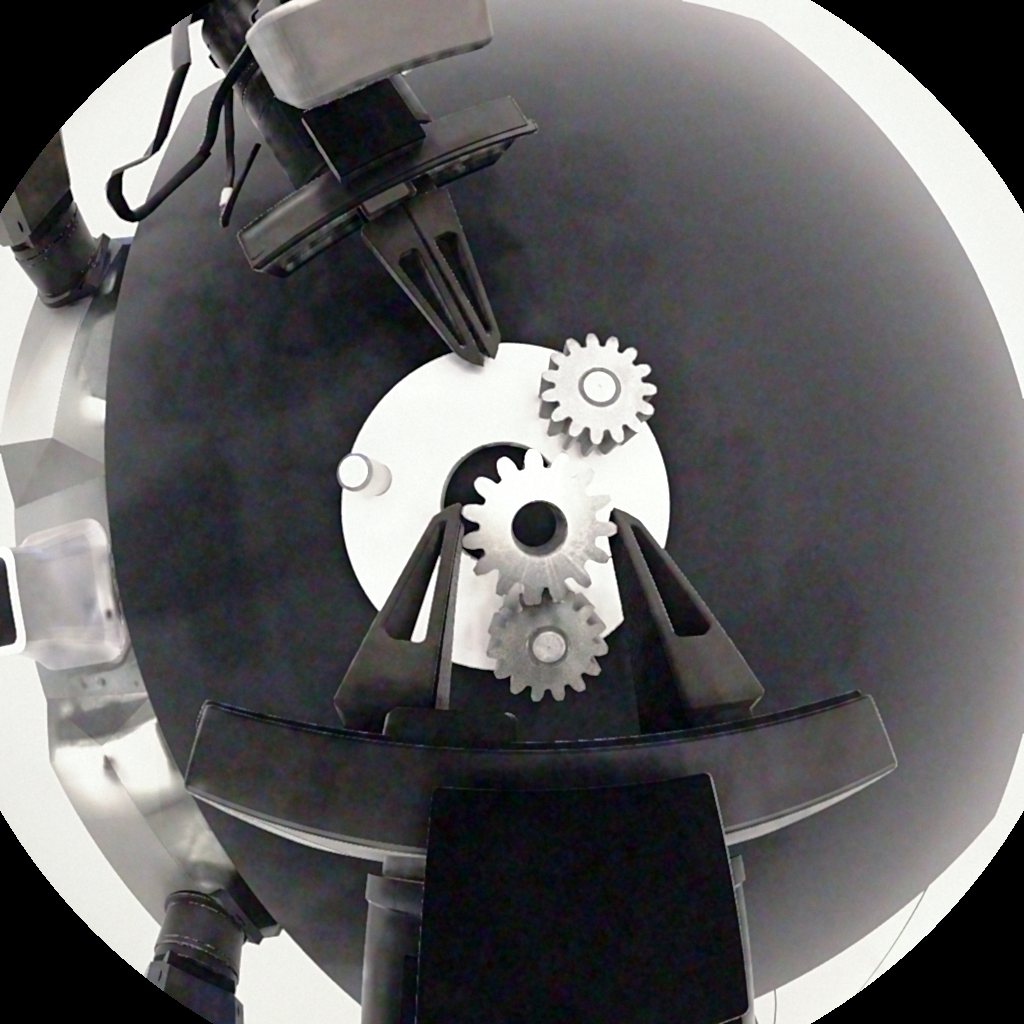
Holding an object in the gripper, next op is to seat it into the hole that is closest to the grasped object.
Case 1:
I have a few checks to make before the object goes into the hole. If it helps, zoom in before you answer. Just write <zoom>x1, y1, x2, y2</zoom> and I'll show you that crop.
<zoom>360, 280, 720, 640</zoom>
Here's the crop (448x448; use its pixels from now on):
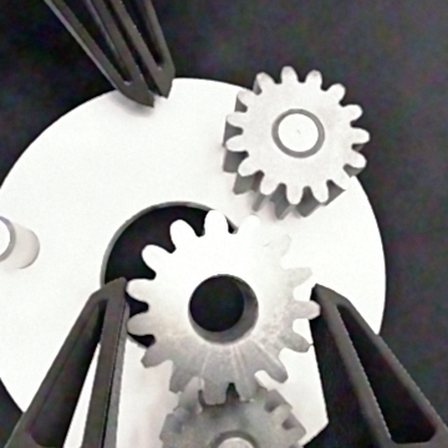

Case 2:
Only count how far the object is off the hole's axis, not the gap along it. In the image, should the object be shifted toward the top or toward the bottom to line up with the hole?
Toward the top

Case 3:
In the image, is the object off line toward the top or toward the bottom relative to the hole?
Toward the bottom

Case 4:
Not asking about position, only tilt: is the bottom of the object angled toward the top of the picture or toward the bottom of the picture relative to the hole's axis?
Up

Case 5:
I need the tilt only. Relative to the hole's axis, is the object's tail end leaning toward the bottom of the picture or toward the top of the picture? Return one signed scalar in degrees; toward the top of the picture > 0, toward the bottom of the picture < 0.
-3

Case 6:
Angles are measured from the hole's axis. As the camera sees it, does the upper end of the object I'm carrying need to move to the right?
No

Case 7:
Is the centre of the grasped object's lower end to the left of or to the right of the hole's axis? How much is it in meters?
Right, 0.0115 m

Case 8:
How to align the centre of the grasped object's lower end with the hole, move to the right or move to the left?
Left

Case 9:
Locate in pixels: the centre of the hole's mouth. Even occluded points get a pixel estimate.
(177, 278)

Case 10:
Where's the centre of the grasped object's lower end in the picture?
(216, 304)

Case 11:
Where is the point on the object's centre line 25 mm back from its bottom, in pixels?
(222, 308)

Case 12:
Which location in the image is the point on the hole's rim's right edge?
(256, 278)

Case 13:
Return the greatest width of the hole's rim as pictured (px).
157 px

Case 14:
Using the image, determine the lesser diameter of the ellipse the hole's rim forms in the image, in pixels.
154 px

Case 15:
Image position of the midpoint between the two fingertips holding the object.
(220, 291)

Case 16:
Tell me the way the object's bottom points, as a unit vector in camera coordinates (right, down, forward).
[-0.01, -0.01, 1.00]

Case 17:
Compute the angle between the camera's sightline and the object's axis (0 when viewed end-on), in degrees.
4 degrees

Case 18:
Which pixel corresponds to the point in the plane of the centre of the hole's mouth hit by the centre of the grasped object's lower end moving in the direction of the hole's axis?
(213, 304)
